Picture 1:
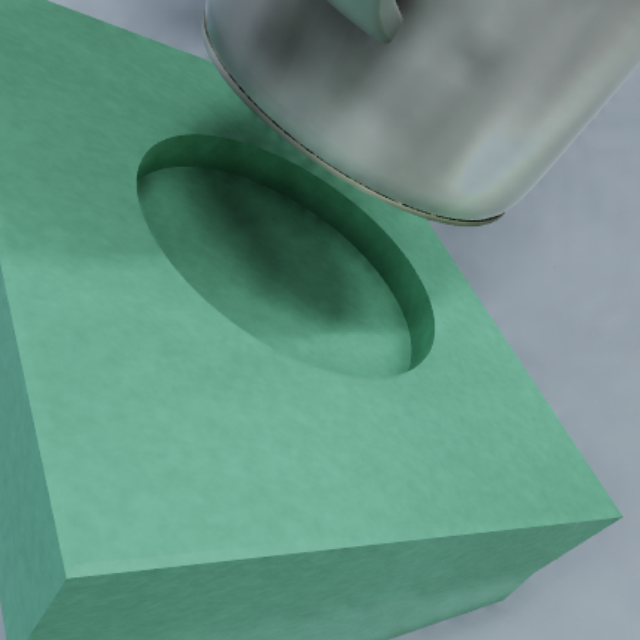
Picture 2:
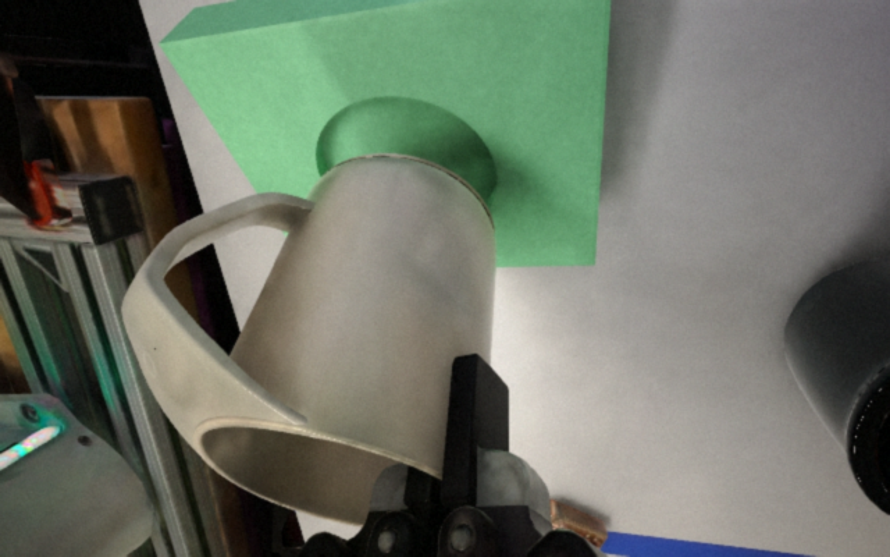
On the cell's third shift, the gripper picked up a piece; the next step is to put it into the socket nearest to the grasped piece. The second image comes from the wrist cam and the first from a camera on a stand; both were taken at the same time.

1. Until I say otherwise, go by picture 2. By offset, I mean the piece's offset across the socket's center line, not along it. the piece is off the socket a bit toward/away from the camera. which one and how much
toward, 3.7 mm
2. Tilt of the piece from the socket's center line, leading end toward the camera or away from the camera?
away
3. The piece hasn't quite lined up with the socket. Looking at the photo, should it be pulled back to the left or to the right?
It should be pulled back to the left.
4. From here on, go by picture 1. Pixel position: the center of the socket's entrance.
(298, 246)
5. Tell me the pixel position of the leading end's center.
(362, 110)
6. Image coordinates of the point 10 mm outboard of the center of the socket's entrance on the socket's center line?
(319, 214)
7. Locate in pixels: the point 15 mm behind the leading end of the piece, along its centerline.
(402, 43)
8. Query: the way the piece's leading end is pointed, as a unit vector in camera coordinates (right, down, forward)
[-0.45, 0.60, 0.66]
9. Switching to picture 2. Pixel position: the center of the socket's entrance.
(406, 178)
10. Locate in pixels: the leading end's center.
(402, 229)
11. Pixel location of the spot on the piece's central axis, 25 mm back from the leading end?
(390, 276)
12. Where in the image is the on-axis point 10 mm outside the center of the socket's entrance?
(401, 193)
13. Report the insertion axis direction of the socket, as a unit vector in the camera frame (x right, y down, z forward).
[0.14, -0.79, 0.60]
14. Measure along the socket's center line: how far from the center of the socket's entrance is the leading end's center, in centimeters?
3.37 cm
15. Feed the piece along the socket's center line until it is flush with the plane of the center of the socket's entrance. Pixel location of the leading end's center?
(416, 175)
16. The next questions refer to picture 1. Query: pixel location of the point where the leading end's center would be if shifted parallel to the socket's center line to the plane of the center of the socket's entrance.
(286, 231)
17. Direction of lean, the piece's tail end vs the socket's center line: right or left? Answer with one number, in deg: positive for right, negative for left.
-2.2
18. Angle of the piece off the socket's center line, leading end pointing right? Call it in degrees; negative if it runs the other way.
2.2
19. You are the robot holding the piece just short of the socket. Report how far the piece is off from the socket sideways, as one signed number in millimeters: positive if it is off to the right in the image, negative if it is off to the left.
-4.6 mm
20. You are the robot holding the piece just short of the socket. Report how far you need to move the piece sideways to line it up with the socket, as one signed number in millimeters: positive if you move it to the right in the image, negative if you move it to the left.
+4.6 mm
